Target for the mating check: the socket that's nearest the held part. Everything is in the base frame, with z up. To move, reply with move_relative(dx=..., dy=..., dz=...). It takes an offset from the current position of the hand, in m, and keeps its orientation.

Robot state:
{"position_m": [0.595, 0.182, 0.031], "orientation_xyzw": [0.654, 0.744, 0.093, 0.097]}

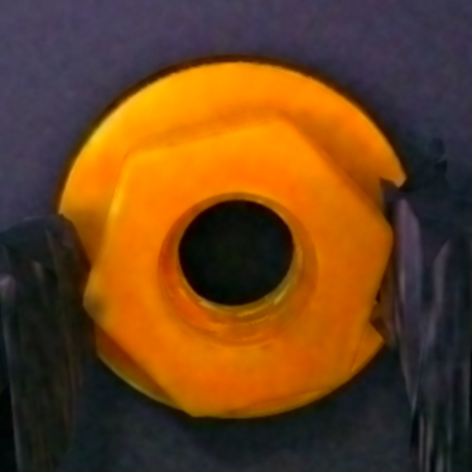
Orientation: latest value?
[0.654, 0.744, 0.093, 0.097]
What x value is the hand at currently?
0.595
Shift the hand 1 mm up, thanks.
move_relative(dx=0.000, dy=0.000, dz=0.001)
